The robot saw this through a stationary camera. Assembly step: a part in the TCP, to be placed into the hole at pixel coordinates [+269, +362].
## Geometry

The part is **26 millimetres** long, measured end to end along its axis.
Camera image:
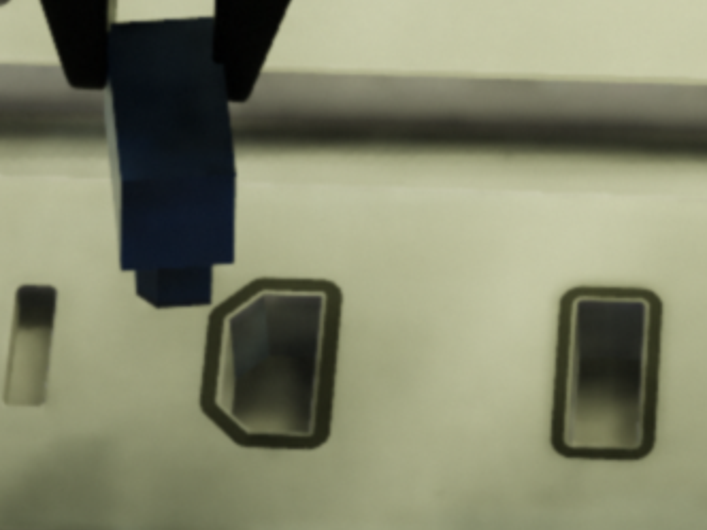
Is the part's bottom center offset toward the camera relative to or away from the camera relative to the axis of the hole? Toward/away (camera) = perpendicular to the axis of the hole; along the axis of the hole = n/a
away
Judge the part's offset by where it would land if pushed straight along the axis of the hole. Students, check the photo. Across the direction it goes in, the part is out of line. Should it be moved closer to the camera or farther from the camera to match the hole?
Closer
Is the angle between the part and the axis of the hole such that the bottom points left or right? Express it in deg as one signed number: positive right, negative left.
-4.0
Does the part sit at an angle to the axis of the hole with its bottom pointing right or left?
left
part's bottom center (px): (168, 245)
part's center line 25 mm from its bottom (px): (169, 104)
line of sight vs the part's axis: 36.5 deg
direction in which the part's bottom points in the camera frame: [-0.01, 0.59, 0.81]
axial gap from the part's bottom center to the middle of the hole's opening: 20.7 mm
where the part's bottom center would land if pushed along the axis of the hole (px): (180, 357)
